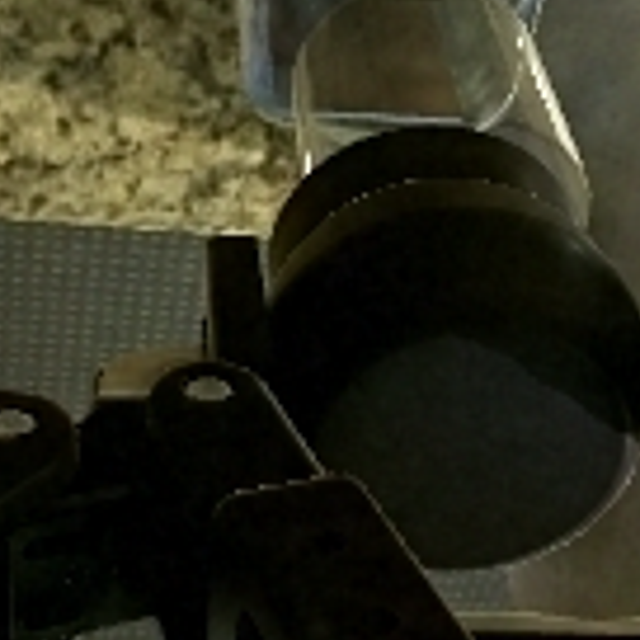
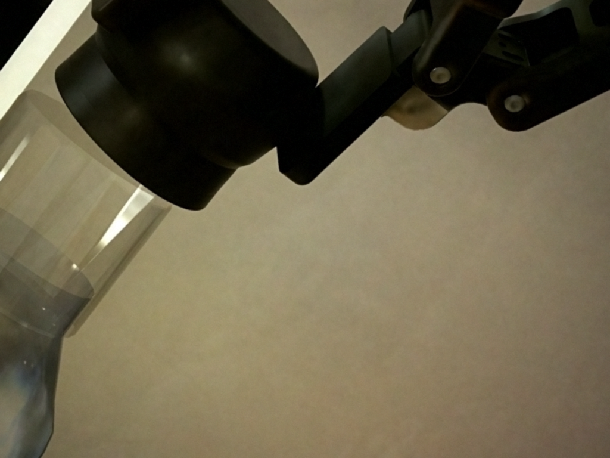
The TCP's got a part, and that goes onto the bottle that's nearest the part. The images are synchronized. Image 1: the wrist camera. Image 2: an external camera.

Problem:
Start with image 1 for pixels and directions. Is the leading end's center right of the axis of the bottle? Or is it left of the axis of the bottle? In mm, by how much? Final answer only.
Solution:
5 mm left
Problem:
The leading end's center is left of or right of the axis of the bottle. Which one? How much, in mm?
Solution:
5 mm left
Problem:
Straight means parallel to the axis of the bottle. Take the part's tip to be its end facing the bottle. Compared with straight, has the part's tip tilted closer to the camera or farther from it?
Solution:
Farther from the camera.
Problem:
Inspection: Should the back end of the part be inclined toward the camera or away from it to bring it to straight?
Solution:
The back end should be inclined 10.4° away from the camera.
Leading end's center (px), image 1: [422, 260]
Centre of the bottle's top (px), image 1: [451, 232]
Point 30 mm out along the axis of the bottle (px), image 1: [489, 382]
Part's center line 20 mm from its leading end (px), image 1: [440, 342]
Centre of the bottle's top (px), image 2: [100, 145]
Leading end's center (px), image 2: [131, 137]
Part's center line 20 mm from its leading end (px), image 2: [188, 78]
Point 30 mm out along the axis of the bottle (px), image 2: [177, 43]
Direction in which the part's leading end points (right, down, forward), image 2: [-0.68, 0.68, 0.26]
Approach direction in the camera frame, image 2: [-0.61, 0.78, 0.12]
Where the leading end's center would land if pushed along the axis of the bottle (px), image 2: [117, 155]
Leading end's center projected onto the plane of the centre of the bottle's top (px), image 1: [416, 236]
